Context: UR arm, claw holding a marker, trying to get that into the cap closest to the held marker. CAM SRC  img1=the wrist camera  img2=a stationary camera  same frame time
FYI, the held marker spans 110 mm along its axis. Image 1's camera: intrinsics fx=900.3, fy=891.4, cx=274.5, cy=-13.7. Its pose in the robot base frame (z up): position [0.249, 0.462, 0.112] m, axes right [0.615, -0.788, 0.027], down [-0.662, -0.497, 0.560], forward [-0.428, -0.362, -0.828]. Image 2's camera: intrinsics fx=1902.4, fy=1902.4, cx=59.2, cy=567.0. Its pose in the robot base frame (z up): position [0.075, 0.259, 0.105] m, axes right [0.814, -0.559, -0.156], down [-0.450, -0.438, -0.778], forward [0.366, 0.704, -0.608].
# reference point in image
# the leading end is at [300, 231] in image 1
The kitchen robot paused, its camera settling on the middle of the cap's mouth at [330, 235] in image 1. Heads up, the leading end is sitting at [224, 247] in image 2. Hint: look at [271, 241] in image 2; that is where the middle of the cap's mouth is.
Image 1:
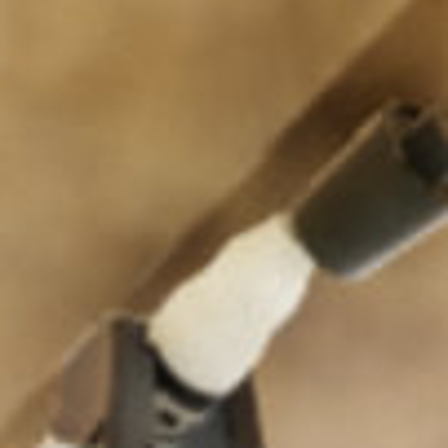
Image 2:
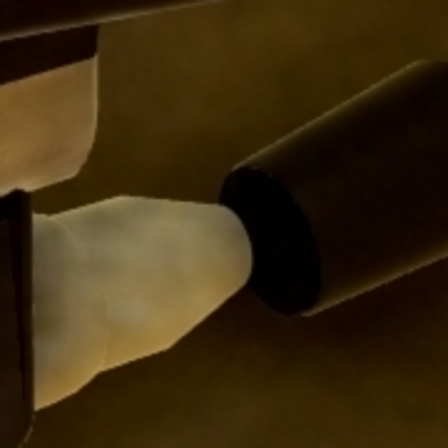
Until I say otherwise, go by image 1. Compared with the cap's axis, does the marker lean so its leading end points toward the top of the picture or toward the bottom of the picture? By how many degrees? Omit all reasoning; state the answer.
up, 7°

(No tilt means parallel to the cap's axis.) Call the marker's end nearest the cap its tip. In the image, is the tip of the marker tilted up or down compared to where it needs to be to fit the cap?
up

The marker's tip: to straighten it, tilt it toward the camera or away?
Toward, by 7°.

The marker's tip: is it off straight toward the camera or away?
Away, by 7°.

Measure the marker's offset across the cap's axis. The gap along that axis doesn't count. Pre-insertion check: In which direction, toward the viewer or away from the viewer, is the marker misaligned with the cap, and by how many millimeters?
Toward the viewer, 1.7 mm

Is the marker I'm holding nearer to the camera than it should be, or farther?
It's nearer than it should be.
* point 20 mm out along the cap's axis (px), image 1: [252, 300]
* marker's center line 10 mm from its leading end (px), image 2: [138, 274]
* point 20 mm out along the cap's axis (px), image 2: [96, 329]
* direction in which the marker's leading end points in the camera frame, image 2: [0.82, -0.32, 0.47]
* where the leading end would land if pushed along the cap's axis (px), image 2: [247, 236]
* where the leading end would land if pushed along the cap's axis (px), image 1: [311, 222]

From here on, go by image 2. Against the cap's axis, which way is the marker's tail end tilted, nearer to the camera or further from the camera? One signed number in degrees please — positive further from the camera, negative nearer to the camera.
-6

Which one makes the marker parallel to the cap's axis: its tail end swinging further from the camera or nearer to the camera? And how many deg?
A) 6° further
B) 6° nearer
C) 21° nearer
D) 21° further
A
